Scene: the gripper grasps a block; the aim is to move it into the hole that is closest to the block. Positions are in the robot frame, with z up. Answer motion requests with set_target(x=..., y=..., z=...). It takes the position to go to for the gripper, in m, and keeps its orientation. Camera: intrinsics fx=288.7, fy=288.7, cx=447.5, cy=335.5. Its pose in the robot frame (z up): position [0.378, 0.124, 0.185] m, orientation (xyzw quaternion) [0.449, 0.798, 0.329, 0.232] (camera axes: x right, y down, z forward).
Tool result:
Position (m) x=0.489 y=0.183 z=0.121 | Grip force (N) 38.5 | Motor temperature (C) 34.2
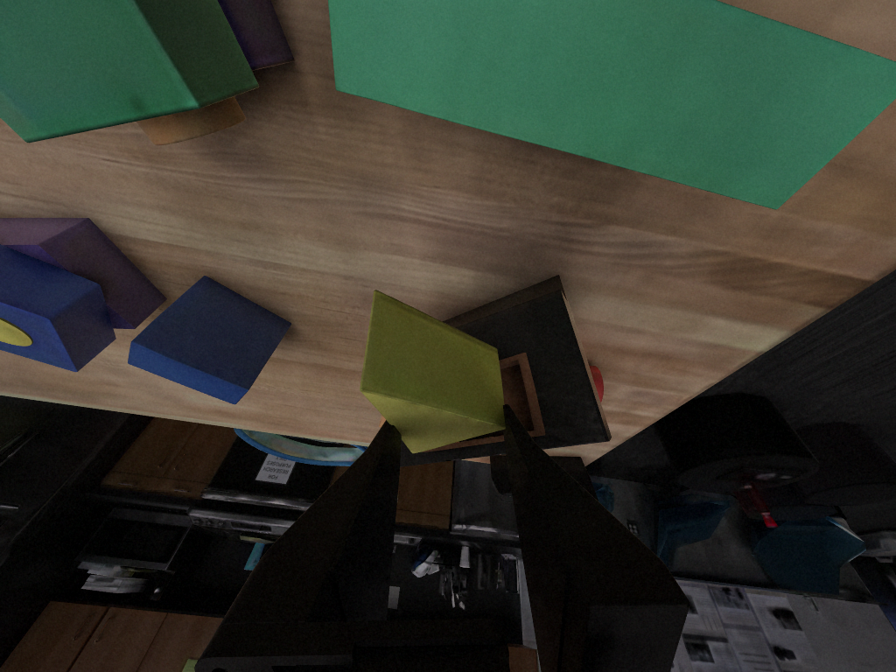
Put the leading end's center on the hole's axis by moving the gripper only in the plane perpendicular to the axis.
set_target(x=0.492, y=0.181, z=0.120)

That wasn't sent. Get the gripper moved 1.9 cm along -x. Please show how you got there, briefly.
Now at x=0.489 y=0.183 z=0.121
Move by x=-0.019 y=0.000 z=0.000
x: 0.489 - 0.019 = 0.470
y: 0.183 + 0.000 = 0.183
z: 0.121 + 0.000 = 0.121
So: set_target(x=0.470, y=0.183, z=0.121)
